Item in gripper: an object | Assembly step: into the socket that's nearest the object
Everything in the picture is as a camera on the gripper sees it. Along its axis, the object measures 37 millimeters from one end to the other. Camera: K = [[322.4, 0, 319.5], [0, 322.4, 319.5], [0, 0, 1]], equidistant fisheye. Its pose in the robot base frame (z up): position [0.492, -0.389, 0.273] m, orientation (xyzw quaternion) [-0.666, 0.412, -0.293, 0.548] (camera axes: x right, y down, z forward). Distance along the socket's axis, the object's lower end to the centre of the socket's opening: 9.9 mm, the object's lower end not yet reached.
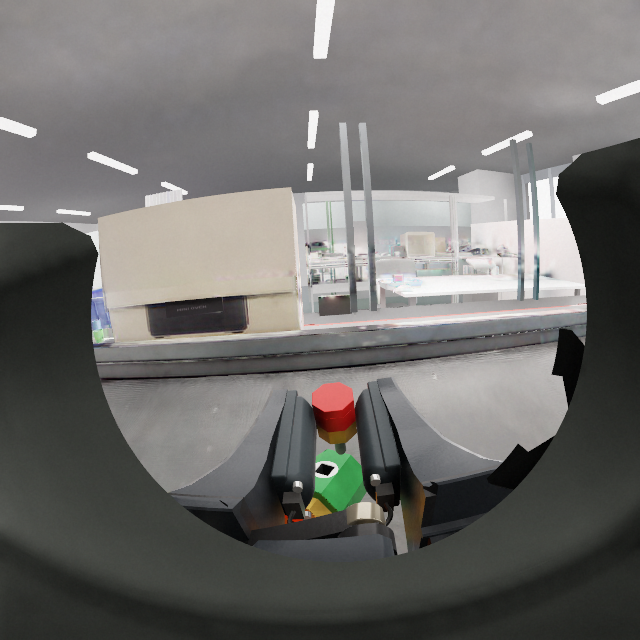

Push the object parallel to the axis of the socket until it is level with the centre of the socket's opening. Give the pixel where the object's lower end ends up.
[341, 468]
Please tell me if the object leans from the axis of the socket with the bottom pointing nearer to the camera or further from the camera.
further
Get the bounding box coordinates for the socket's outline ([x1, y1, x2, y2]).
[315, 463, 334, 475]
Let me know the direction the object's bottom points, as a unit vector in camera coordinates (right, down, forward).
[0.14, 0.86, 0.50]
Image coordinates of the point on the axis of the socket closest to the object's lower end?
[323, 453]
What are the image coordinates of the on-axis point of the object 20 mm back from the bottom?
[336, 424]
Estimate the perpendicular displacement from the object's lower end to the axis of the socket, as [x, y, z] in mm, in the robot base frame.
[-4.1, 7.1, 0.0]
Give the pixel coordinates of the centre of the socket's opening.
[324, 469]
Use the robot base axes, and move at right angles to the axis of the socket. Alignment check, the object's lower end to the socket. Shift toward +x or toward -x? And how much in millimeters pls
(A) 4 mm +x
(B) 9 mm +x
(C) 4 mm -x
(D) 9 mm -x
C
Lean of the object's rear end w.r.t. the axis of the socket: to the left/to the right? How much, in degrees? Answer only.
5° left
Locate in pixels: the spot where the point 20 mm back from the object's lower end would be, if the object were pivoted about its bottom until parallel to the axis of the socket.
[339, 415]
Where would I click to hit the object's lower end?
[341, 452]
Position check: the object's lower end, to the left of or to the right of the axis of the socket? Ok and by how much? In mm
8 mm right
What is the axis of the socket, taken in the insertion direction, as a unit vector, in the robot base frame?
[0.00, 0.00, -1.00]
